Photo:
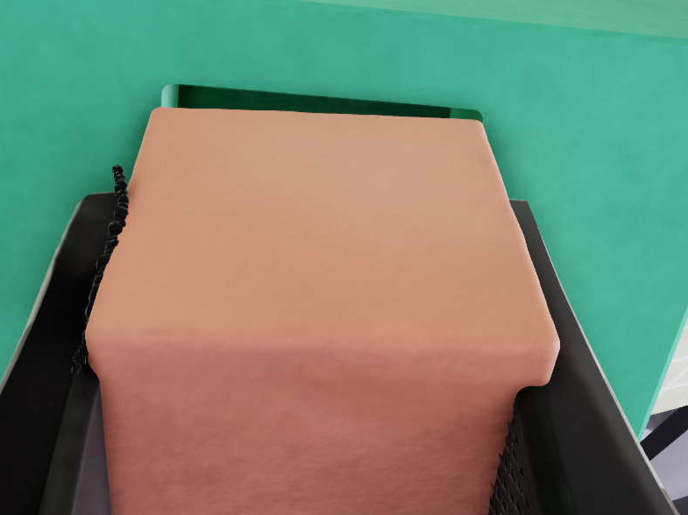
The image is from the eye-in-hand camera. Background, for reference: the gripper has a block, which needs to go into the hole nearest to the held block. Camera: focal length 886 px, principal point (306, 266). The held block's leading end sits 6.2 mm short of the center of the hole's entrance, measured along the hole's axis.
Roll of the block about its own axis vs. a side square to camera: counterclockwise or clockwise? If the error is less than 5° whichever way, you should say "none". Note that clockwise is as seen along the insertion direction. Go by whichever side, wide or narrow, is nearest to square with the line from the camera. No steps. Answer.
none

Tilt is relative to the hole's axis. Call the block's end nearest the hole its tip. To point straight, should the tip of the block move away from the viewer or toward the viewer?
away

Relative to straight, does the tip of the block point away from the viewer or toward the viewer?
toward

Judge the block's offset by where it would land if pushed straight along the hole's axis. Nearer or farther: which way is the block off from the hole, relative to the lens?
Nearer

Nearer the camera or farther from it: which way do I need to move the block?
Farther from it.

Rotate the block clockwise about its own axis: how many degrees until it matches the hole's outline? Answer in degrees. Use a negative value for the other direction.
+3

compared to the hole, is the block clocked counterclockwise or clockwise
counterclockwise
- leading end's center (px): (308, 252)
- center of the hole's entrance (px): (307, 241)
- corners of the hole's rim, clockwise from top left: (158, 80), (486, 110), (430, 374), (154, 354)
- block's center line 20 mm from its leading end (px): (309, 374)
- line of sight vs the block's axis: 35°
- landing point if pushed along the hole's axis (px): (308, 226)
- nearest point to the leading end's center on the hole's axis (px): (307, 268)
